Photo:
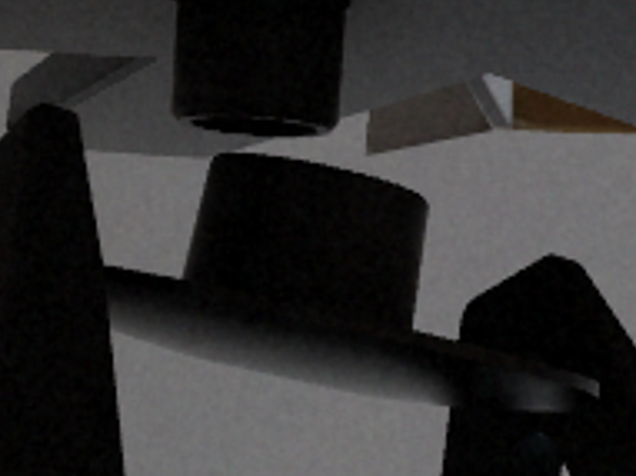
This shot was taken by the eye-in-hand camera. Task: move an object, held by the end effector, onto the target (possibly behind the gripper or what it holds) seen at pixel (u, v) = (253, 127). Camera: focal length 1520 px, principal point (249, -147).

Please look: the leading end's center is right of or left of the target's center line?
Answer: Right
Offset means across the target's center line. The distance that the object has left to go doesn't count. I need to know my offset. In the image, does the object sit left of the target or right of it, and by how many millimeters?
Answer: Right of it, 6.1 mm
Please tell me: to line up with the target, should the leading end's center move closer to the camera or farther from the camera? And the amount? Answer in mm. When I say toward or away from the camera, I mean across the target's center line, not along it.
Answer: Can't tell exactly from this view: probably between 4.0 mm closer and 6.0 mm farther. I'd look again from closer, or from another side.
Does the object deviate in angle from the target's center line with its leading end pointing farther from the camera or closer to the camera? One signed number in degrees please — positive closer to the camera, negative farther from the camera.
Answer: -2
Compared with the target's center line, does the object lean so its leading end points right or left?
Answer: Right
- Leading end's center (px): (320, 179)
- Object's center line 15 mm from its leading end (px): (285, 358)
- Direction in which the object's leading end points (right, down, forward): [0.21, -0.92, 0.32]
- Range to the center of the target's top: 13.8 cm
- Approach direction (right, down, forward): [0.07, -0.95, 0.30]
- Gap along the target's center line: 4.4 mm
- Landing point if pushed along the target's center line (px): (323, 128)
